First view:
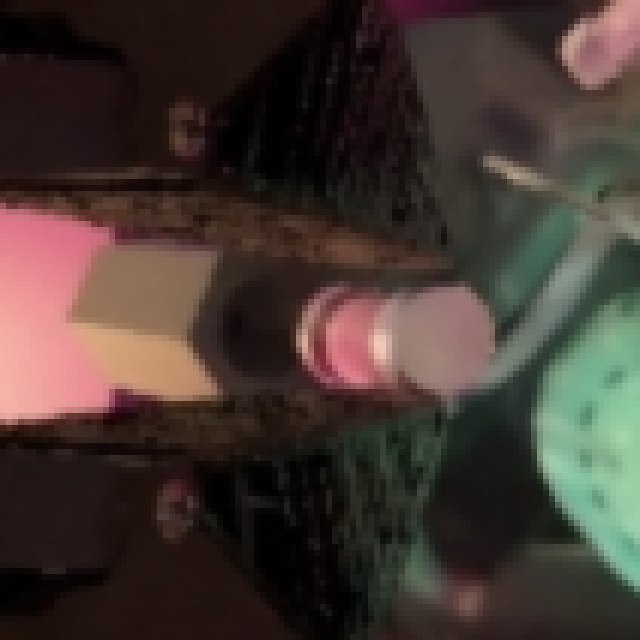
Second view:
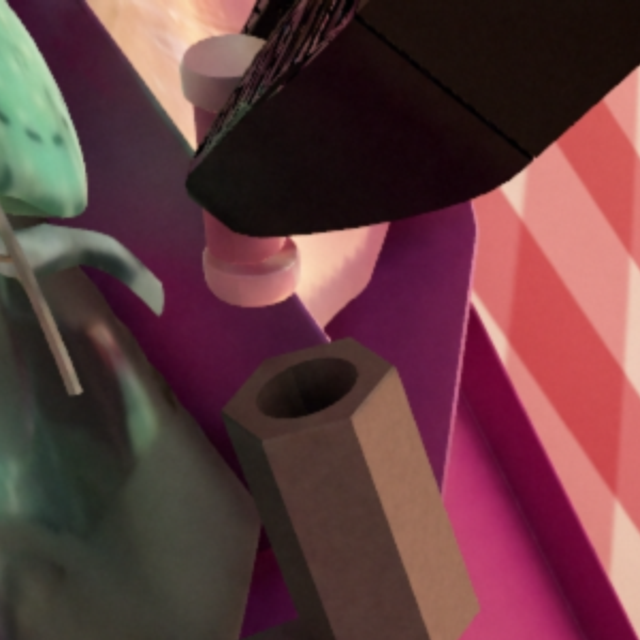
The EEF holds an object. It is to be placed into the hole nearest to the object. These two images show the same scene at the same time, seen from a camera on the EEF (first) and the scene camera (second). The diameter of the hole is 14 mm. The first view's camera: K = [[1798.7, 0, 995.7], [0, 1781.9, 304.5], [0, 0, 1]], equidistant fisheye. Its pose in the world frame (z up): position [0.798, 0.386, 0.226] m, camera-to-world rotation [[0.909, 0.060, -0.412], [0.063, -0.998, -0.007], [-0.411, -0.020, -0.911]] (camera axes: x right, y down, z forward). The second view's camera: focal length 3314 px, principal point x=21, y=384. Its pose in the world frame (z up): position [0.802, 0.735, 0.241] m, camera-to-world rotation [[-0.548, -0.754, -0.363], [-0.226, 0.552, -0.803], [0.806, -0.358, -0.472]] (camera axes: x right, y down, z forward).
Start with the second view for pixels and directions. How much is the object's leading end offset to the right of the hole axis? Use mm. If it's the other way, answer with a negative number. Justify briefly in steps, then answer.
Leading end at x=254, y=283, hole at x=306, y=387
Gap along the axis ≈ 17.1 mm
Pushed straight in, it lands at x=293, y=391
Its miss has a component of 13.4 px to the left
Scale that way ≈ 7.59 px/mm
Offset = 13.4 / 7.59 = 1.8 mm
Final answer: -1.8
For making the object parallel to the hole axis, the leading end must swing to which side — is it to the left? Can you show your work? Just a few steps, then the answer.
Leading end at x=254, y=283
30 mm back along its center line: x=243, y=80
If it were straight, that would be at x=180, y=85
The difference has a component of 60.6 px to the right
At about 8.01 px/mm, that's 60.6 / 8.01 = 7.6 mm
Its rear end leans asin(7.6 / 30) = 15° that way, so its leading end points to the left
Final answer: No
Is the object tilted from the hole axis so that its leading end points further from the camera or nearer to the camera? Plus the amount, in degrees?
6 degrees further
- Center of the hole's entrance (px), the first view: x=266, y=328
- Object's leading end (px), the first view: x=344, y=335
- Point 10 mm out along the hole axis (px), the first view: x=304, y=333
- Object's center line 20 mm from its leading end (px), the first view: x=391, y=345
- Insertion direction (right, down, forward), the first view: [-0.78, -0.05, 0.62]
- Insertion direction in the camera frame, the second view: [0.34, 0.82, 0.47]
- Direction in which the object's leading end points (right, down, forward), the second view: [0.08, 0.83, 0.55]
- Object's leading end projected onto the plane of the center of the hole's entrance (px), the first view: x=278, y=326
